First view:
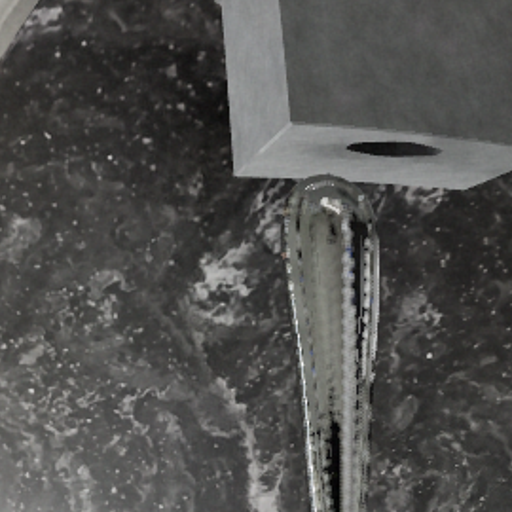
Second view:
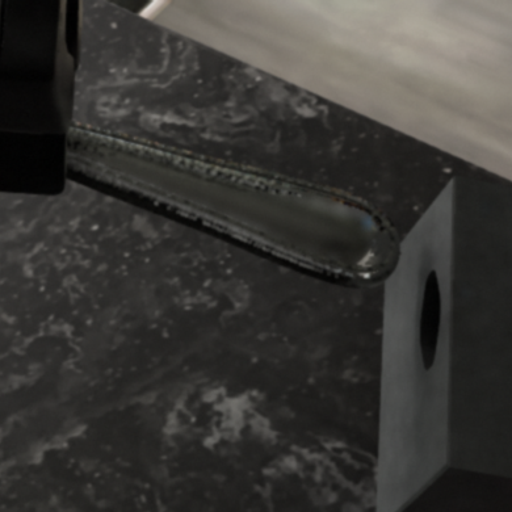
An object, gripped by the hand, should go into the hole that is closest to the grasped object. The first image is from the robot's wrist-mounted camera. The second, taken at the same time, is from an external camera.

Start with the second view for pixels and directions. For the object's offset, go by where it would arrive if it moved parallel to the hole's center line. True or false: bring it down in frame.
True
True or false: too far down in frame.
False
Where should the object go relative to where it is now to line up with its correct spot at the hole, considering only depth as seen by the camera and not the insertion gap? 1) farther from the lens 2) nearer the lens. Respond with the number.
2
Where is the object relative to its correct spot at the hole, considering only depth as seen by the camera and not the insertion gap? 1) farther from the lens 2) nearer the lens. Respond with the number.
1
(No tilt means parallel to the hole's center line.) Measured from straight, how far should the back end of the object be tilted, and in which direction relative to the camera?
4°, away from the camera
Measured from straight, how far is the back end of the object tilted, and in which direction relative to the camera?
4°, toward the camera
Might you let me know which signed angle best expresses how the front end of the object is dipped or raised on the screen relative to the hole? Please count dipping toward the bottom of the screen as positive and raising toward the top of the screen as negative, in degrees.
+6°
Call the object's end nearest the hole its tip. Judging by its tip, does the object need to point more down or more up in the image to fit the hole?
up
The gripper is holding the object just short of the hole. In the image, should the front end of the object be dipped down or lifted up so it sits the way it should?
up
